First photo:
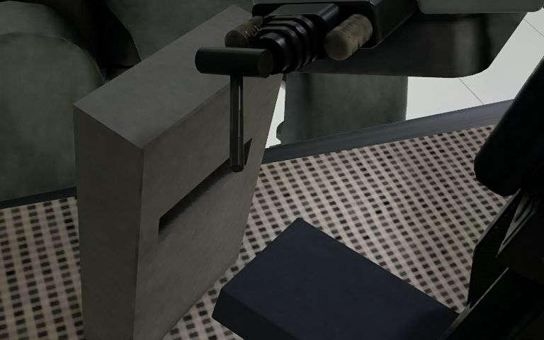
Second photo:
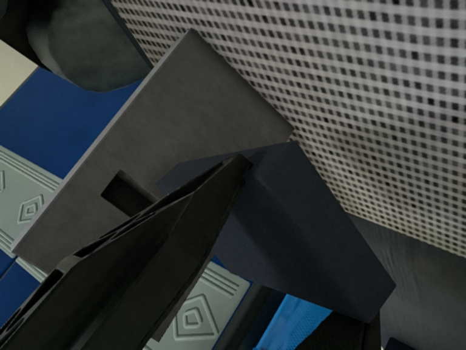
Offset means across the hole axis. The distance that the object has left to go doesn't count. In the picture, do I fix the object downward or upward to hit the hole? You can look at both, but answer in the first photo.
Fix it upward in the picture.
